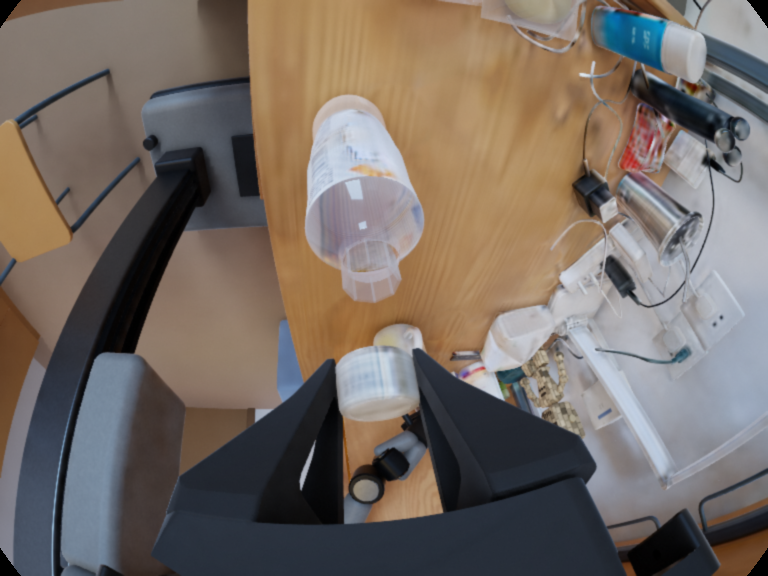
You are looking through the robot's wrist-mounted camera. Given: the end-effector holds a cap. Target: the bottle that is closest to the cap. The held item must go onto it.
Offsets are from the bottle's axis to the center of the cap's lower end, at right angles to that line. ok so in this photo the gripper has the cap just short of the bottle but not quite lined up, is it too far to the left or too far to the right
too far to the left

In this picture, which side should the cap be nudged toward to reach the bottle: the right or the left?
It should be nudged toward the right.

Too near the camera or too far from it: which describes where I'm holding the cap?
Too far from it.

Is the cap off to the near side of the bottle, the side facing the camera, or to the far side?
far
